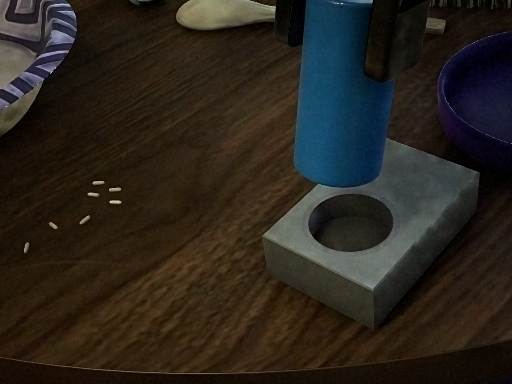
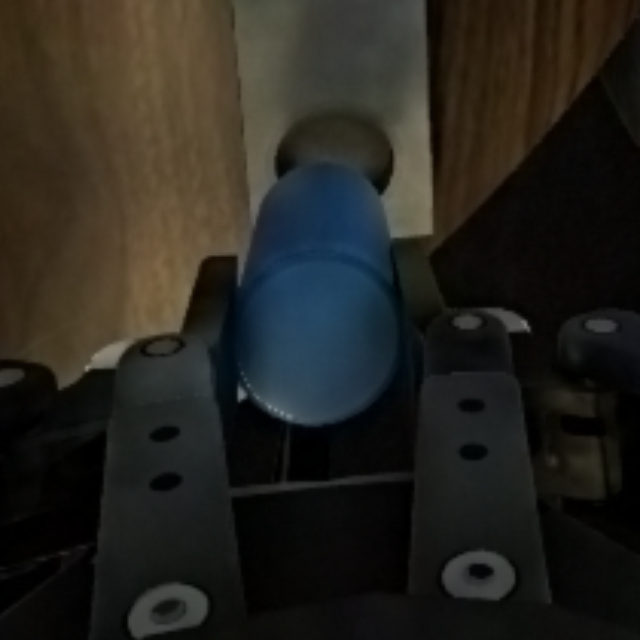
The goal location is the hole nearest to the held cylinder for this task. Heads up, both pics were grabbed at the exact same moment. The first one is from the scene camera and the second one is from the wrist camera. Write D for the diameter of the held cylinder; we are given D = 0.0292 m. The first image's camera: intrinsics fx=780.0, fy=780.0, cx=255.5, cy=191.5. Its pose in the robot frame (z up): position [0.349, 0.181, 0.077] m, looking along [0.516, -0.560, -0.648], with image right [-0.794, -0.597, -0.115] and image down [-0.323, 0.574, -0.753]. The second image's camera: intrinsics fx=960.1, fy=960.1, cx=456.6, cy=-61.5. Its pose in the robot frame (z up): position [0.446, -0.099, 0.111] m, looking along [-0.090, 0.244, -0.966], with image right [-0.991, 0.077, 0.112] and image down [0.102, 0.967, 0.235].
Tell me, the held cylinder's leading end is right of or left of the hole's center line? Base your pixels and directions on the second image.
Left

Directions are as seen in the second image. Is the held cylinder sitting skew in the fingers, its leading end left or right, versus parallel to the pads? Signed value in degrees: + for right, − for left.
2

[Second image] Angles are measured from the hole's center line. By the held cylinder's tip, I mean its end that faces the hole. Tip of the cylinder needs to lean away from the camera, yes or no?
No

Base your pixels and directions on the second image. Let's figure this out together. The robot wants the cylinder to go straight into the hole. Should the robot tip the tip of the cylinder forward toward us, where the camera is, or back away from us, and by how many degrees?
Forward toward us, 12 degrees.

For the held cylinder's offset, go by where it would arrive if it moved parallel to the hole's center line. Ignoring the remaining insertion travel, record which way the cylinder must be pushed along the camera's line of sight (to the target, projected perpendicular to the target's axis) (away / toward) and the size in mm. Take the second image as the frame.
Toward, 2.3 mm

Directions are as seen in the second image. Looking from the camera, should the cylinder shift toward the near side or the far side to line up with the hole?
Near side
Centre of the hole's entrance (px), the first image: (350, 221)
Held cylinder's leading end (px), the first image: (337, 165)
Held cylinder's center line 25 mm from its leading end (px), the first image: (344, 97)
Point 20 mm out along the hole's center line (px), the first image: (348, 178)
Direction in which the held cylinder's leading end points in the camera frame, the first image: [-0.04, 0.85, 0.53]
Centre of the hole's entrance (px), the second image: (334, 163)
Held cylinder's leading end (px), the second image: (321, 225)
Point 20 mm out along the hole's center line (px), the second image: (334, 203)
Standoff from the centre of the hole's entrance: 25.7 mm
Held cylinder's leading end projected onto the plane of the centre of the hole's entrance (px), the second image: (324, 172)
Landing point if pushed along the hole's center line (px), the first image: (340, 222)
